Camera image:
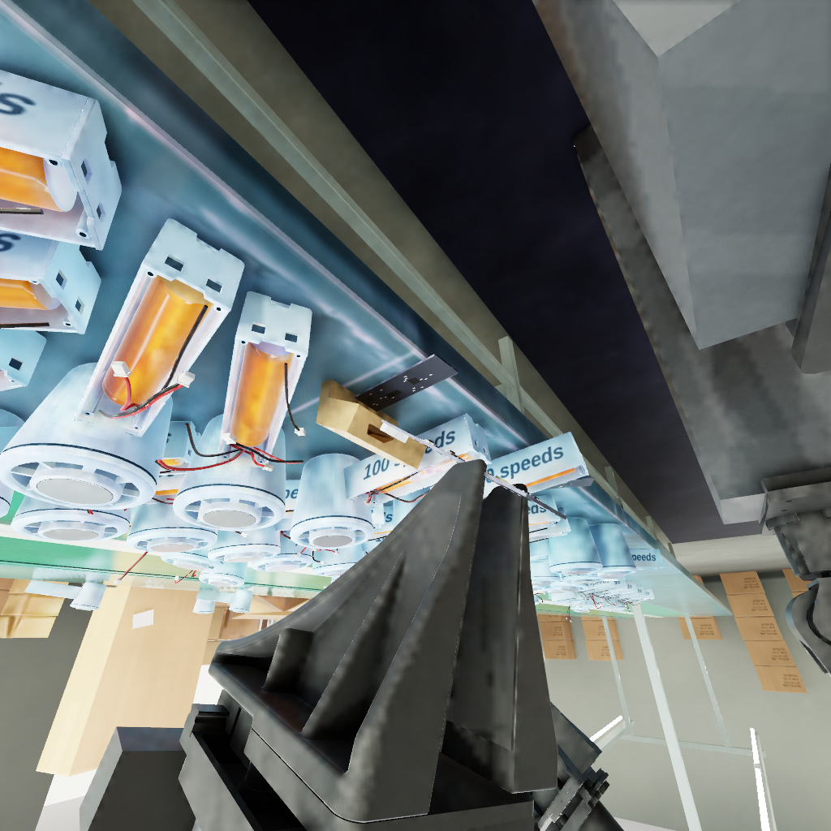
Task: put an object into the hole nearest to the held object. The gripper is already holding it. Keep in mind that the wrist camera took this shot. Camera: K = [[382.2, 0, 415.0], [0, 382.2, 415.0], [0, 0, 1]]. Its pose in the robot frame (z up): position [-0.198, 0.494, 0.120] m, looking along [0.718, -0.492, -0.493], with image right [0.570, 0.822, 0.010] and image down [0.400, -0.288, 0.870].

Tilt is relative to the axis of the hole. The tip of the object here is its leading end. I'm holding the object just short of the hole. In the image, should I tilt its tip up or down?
Down
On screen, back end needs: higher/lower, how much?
Higher, 7°
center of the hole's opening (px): (380, 435)
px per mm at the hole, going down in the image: 1.9
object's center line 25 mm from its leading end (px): (420, 446)
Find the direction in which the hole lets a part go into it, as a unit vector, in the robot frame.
[0.00, -0.88, -0.47]
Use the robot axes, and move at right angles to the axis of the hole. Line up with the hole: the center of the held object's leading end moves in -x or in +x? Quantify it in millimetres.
5.8 mm +x
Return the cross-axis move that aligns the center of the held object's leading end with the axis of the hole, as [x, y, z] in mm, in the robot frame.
[5.8, -1.1, 2.1]
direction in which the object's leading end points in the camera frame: [-0.49, -0.20, 0.85]
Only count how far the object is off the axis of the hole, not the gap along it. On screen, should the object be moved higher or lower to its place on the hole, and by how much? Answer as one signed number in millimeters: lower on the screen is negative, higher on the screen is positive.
-3.4 mm
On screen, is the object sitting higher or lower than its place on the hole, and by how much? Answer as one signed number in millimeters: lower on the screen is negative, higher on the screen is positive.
+3.4 mm
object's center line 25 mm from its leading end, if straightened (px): (434, 442)
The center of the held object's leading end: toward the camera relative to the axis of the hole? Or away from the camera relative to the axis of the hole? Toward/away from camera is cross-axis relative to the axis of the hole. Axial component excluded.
toward
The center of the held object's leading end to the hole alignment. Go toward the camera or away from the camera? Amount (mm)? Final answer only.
5.3 mm away
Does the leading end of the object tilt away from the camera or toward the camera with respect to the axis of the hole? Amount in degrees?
17° away
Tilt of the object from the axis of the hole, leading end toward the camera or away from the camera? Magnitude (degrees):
17° away
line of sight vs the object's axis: 30°
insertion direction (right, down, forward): [-0.73, -0.15, 0.67]
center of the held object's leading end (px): (395, 432)
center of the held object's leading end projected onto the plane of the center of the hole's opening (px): (374, 426)
